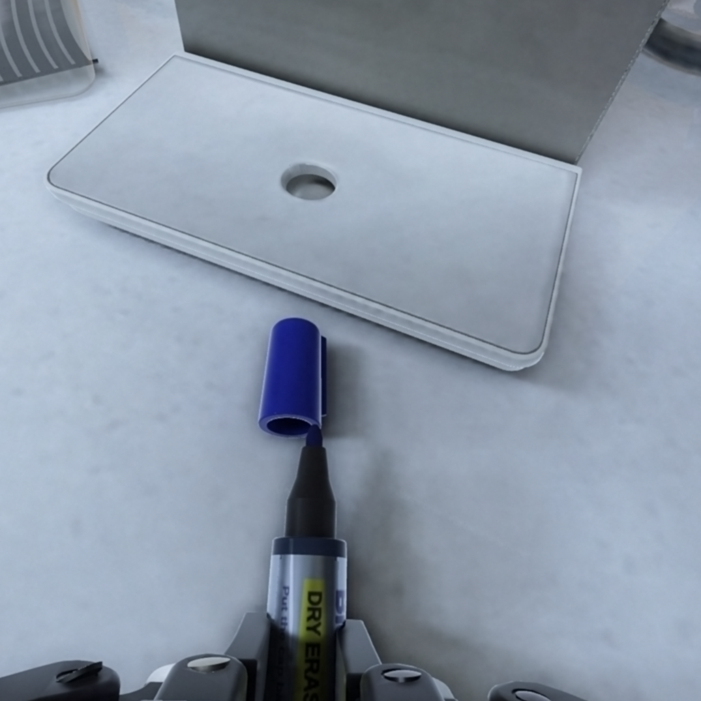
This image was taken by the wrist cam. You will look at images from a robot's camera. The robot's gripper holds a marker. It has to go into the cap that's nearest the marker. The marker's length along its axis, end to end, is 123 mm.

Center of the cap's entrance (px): (289, 426)
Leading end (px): (315, 424)
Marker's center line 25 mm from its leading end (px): (310, 518)
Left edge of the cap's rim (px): (266, 425)
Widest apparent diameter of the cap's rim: 46 px
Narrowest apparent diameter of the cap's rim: 18 px
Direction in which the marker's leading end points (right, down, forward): [0.04, -0.91, 0.42]
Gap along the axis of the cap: 2.8 mm
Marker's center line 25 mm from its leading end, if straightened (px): (311, 516)
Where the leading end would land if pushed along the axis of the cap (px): (315, 414)

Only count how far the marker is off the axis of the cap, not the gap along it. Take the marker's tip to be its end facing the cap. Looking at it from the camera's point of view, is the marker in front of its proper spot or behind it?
front

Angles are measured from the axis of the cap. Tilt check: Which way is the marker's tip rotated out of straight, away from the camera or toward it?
The tip is rotated 5° toward the camera.
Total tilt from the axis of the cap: 5°
